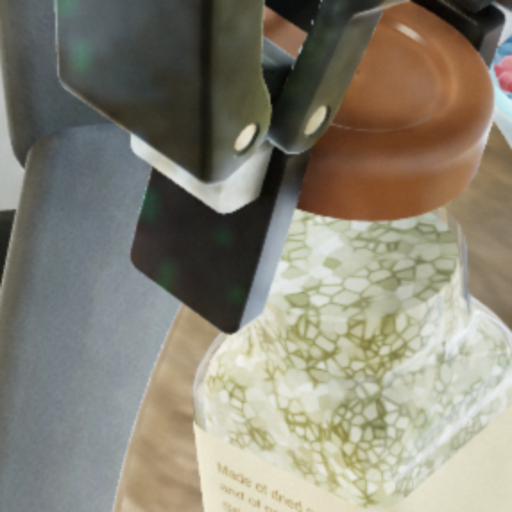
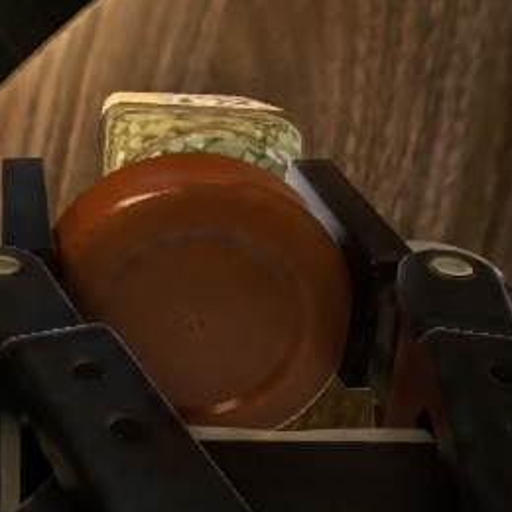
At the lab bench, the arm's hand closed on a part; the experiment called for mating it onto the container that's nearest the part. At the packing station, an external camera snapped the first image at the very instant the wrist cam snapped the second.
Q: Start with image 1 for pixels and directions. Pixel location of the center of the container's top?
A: [351, 249]
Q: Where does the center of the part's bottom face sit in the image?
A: [336, 126]
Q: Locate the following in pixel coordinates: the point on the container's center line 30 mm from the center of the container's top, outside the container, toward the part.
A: [340, 90]
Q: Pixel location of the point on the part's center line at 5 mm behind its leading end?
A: [343, 100]
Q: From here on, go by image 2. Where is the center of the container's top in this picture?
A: [209, 230]
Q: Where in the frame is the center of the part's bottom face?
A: [182, 288]
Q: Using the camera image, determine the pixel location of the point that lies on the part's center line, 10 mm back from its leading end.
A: [194, 320]
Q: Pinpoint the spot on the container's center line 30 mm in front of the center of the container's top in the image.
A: [230, 265]
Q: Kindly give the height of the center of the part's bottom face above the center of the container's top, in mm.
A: 28.6
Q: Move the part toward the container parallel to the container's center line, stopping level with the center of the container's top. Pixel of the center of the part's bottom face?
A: [170, 251]
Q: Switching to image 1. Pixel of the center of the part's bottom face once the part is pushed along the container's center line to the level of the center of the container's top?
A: [347, 279]
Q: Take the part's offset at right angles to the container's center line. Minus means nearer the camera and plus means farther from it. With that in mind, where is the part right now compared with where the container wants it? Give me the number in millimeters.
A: -7.9 mm
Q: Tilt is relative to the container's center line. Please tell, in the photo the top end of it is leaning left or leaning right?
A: right
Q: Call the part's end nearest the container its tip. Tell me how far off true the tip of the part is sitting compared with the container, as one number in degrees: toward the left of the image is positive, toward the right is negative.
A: 14°
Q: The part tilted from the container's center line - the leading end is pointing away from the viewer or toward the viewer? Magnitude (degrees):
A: 4° away
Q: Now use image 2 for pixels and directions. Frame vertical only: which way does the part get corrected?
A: Toward the top
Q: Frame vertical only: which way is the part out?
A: Toward the bottom
